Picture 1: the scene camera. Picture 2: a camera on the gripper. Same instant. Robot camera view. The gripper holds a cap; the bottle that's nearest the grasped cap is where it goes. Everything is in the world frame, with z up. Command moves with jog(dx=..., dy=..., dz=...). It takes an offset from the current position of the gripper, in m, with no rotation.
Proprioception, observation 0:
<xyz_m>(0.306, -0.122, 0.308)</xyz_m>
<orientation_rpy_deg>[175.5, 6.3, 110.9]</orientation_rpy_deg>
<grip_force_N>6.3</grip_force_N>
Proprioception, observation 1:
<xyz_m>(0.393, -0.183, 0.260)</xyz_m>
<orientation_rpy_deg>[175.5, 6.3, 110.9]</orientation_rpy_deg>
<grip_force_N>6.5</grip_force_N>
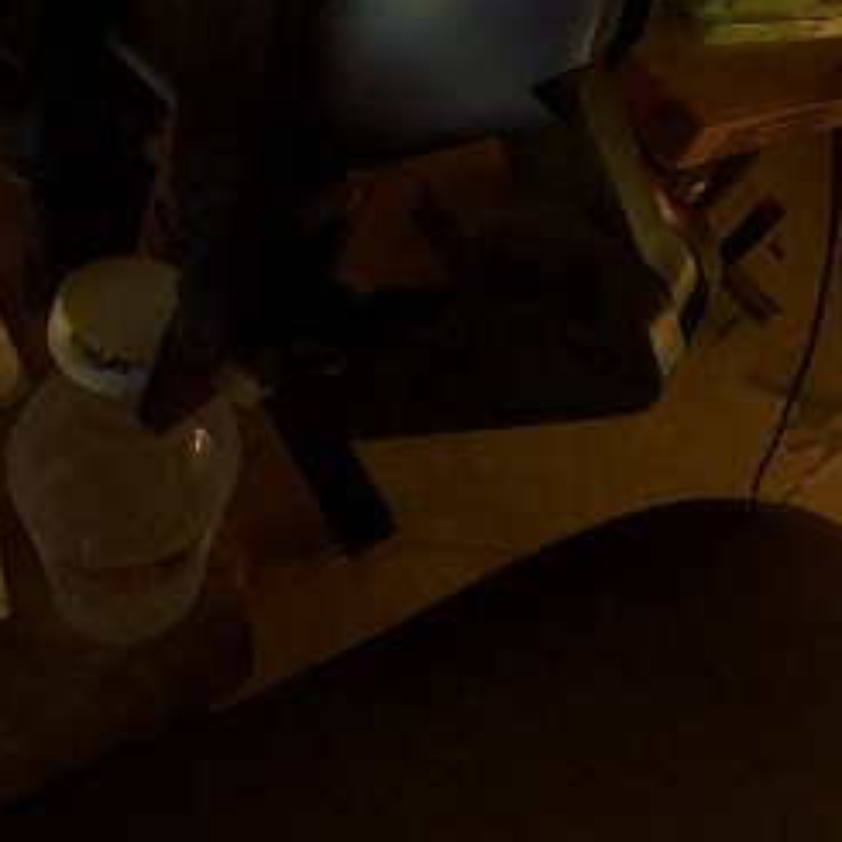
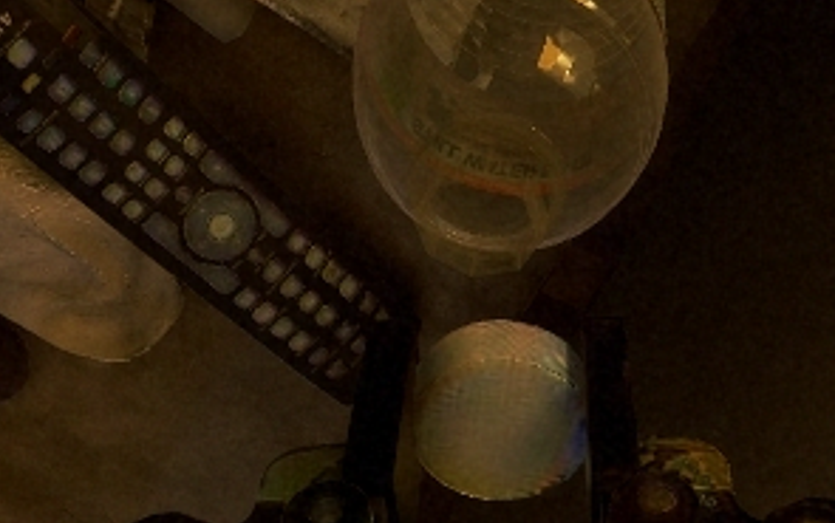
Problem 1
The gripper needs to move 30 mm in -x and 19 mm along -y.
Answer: jog(dx=-0.030, dy=-0.019, dz=0.000)
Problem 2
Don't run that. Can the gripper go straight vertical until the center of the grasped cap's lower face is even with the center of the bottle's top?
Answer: jog(dx=0.000, dy=0.000, dz=-0.034)
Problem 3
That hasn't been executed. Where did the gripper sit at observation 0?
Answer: (0.306, -0.122, 0.308)
